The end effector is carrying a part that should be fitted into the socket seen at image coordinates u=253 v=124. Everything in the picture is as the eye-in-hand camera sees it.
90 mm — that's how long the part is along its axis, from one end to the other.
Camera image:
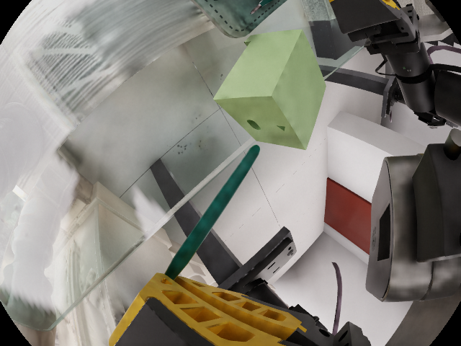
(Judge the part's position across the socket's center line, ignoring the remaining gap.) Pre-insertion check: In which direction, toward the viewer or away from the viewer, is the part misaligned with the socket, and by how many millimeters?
Away from the viewer, 3.3 mm
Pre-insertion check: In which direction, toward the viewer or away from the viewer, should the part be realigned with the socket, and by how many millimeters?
Toward the viewer, 3.3 mm
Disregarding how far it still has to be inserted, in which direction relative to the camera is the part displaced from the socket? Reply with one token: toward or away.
away
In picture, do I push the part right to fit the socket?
No
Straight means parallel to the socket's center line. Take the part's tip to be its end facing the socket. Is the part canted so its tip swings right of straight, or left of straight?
Right
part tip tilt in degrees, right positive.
8
